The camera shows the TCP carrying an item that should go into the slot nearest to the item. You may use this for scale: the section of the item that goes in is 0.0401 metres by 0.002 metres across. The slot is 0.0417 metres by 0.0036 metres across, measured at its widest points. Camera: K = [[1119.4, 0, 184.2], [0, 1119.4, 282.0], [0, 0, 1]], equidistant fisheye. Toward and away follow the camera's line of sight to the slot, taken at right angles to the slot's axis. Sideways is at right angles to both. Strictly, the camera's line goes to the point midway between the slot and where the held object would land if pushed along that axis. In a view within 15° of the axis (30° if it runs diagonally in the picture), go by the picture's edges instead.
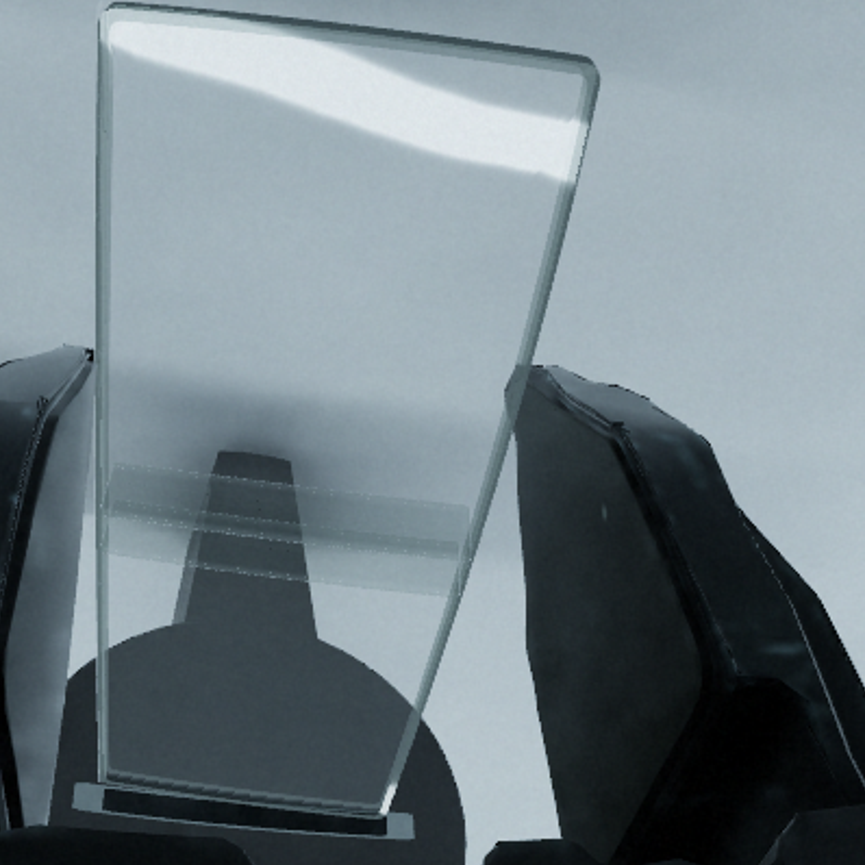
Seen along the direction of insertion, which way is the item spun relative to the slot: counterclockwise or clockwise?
It's spun clockwise.
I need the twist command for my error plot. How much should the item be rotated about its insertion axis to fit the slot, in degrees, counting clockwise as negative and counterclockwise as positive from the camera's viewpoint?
7°
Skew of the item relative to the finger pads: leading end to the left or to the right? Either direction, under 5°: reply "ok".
ok
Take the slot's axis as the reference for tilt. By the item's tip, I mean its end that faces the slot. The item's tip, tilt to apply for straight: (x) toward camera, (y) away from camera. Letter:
y
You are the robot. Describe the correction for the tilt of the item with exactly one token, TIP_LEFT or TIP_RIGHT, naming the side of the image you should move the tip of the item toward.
TIP_LEFT
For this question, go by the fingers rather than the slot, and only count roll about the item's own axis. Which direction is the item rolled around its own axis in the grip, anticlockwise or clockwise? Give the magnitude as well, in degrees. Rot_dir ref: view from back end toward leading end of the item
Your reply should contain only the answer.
Clockwise, 5°
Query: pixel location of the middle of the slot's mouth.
(248, 815)
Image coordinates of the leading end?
(242, 798)
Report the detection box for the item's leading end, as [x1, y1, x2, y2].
[101, 771, 381, 820]
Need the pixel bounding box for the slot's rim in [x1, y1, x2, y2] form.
[102, 787, 387, 836]
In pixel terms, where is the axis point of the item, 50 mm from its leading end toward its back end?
(280, 560)
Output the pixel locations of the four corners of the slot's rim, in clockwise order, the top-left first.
(104, 787), (386, 814), (387, 836), (102, 810)
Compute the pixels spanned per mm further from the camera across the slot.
6.3
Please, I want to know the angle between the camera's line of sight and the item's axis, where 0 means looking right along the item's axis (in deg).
31°
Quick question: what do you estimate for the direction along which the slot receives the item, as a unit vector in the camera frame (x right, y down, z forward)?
[-0.17, 0.73, 0.66]
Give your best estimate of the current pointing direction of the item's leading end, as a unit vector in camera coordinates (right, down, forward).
[-0.05, 0.84, 0.54]
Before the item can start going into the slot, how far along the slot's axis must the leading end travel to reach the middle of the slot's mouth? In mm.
5.1 mm
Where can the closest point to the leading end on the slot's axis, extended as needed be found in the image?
(256, 803)
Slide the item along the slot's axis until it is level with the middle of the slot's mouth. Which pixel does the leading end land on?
(234, 810)
